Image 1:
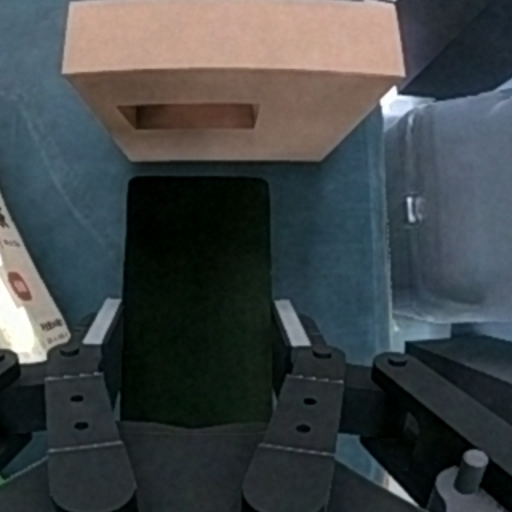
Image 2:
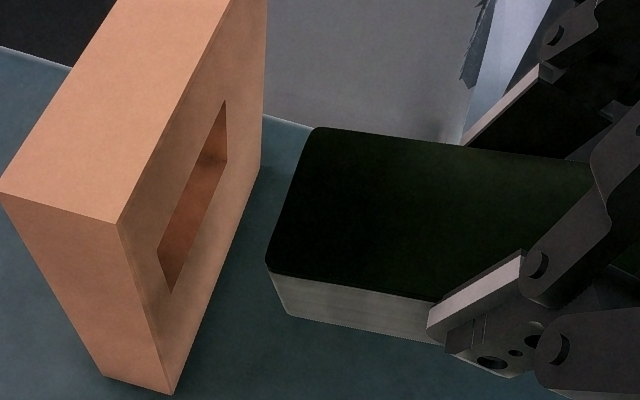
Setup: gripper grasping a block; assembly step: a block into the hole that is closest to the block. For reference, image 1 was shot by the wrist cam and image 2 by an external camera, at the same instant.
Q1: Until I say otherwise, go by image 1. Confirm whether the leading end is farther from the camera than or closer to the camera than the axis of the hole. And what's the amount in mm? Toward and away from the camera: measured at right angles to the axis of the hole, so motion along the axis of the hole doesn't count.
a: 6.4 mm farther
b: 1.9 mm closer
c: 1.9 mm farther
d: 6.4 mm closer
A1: c
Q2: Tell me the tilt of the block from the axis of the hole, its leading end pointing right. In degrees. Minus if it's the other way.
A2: 1
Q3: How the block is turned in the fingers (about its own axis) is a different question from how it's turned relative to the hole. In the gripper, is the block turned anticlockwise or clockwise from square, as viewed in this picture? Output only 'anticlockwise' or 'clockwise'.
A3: clockwise
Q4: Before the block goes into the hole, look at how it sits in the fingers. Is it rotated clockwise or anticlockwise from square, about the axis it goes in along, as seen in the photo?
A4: It's rotated clockwise from square.
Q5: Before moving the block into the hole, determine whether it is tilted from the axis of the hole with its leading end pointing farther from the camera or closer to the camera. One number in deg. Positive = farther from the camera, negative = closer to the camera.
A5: 12
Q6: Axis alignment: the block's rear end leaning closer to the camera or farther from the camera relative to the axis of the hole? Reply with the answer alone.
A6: Closer
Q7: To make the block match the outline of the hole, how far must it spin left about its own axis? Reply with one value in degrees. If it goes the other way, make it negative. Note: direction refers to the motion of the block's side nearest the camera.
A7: 3
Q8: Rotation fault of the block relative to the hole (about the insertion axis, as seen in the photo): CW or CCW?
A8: CW
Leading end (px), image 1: (198, 189)
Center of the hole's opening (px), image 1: (190, 117)
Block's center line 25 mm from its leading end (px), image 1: (197, 256)
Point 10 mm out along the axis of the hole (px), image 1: (189, 142)
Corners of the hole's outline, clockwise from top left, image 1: (115, 105), (261, 103), (254, 128), (130, 130)
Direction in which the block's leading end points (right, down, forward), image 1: [0.01, -0.96, 0.26]
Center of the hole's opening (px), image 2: (197, 199)
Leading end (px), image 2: (293, 219)
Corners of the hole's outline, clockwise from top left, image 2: (225, 97), (227, 161), (168, 301), (156, 248)
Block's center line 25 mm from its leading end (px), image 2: (380, 234)
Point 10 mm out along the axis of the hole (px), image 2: (231, 208)
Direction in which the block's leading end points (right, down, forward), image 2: [-0.96, -0.15, 0.22]
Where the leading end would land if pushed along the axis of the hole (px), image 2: (201, 194)
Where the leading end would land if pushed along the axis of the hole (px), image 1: (198, 118)
